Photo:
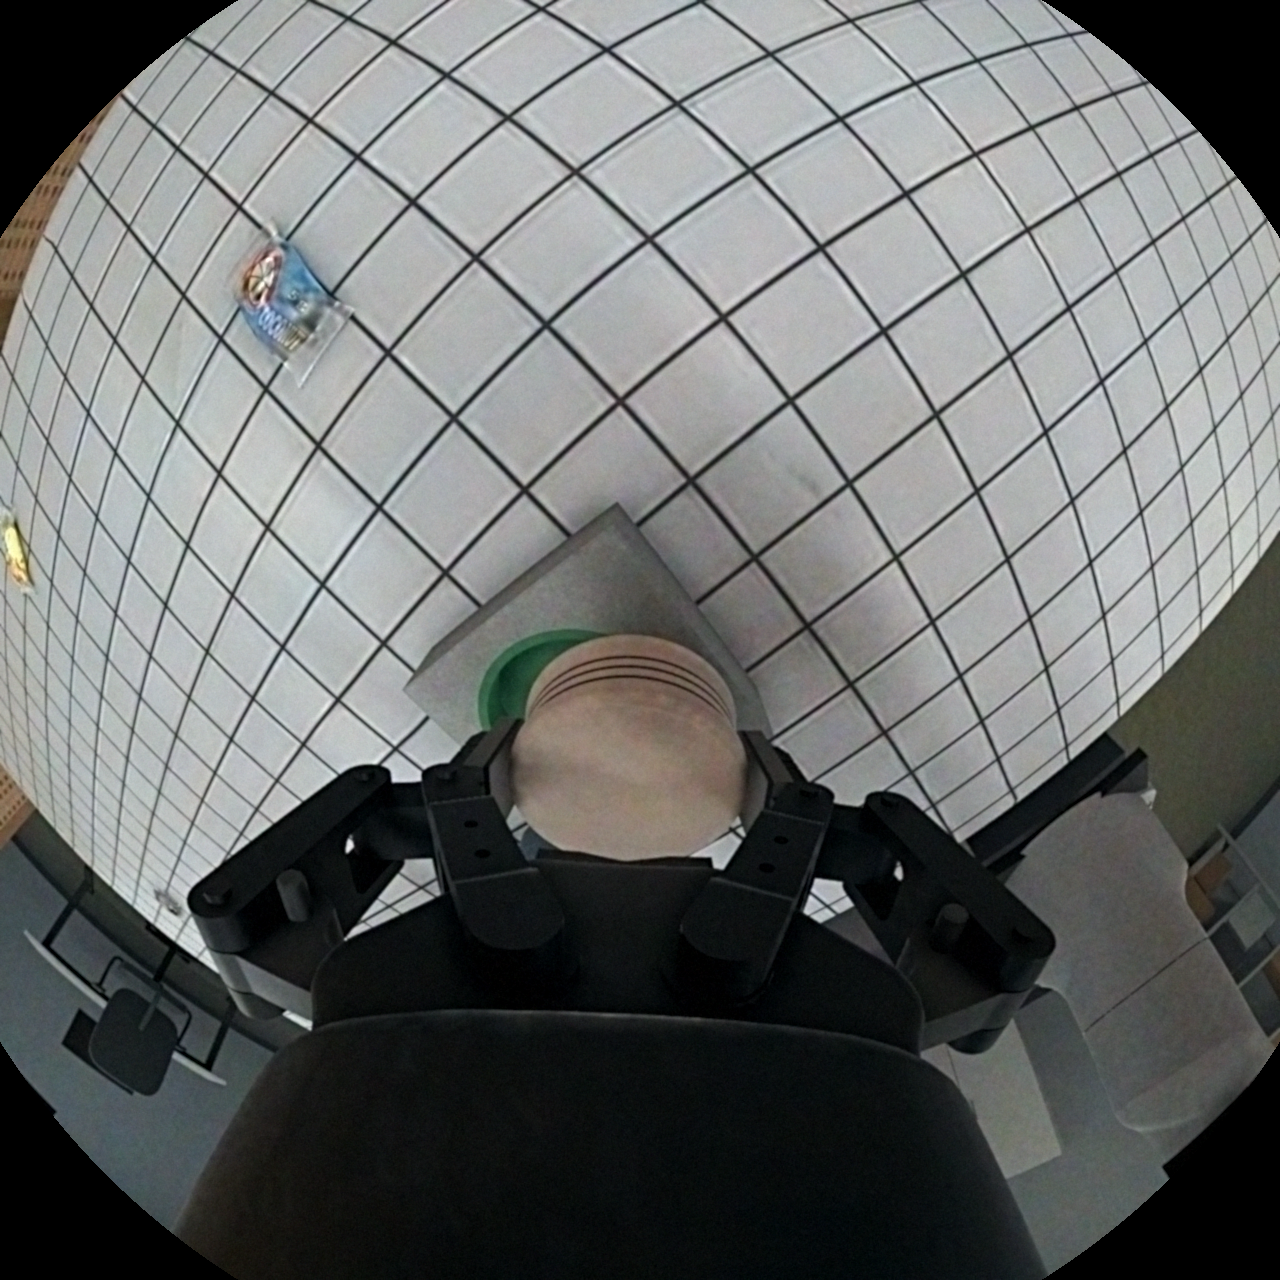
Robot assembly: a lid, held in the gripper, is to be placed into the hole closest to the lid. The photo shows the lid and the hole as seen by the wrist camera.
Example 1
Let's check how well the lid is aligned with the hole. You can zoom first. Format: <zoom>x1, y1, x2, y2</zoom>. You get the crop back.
<zoom>280, 310, 870, 900</zoom>
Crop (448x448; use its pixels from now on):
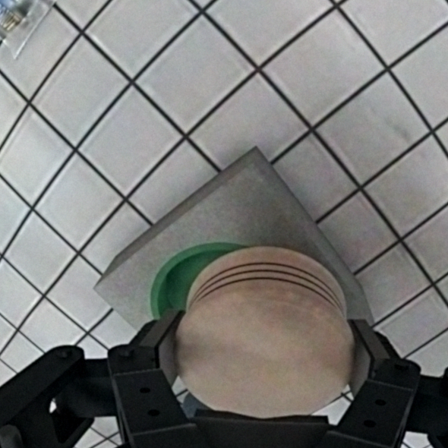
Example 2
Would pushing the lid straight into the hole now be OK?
No. Move the lid 18.1 mm to the left and 17.2 mm further from the camera. Then slide it straight in.
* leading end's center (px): (266, 316)
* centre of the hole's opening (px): (225, 311)
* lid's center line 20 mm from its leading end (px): (264, 350)
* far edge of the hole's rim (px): (221, 362)
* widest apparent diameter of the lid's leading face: 159 px
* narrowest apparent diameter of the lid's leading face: 124 px
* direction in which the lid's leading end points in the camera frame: [0.01, -0.49, 0.87]
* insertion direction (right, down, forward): [0.00, -0.46, 0.89]
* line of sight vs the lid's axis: 38.7°
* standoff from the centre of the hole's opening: 23.0 mm
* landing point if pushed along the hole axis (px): (267, 285)
